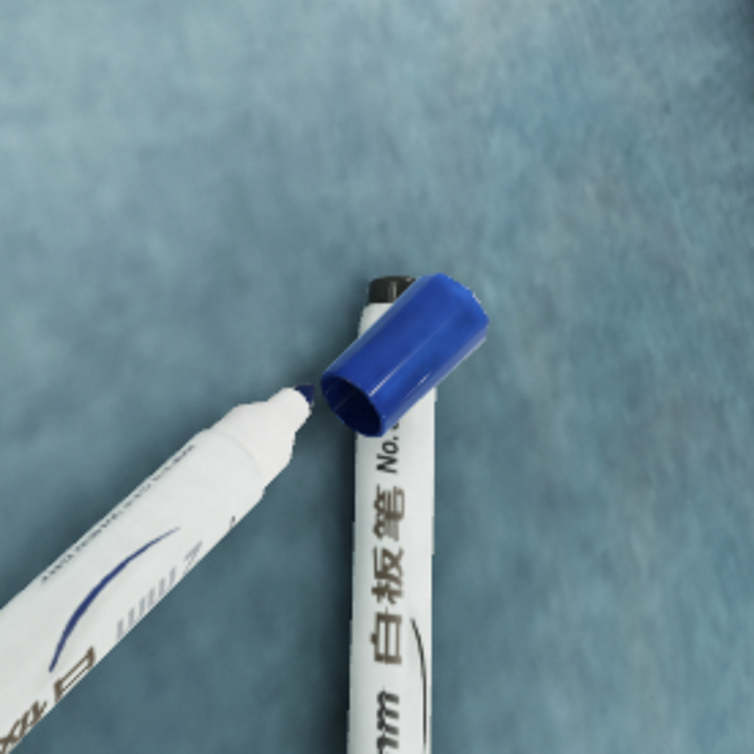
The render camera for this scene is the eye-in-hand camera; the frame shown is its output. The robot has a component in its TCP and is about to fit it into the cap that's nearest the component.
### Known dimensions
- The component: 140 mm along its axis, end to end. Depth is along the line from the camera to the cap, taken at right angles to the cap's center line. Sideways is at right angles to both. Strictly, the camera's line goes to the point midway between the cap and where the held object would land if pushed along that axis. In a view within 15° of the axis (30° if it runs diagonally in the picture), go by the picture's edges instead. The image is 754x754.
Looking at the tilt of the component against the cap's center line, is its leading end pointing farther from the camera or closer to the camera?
Farther
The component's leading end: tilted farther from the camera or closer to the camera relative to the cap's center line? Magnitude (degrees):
16° farther
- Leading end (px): (312, 387)
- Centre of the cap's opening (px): (351, 405)
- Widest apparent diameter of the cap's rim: 76 px
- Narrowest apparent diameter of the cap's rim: 33 px
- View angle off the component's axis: 48°
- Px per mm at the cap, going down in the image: 5.8
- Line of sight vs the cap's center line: 63°
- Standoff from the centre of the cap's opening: 2.4 mm
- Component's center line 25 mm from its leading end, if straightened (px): (217, 475)
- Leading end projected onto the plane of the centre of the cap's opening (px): (320, 379)
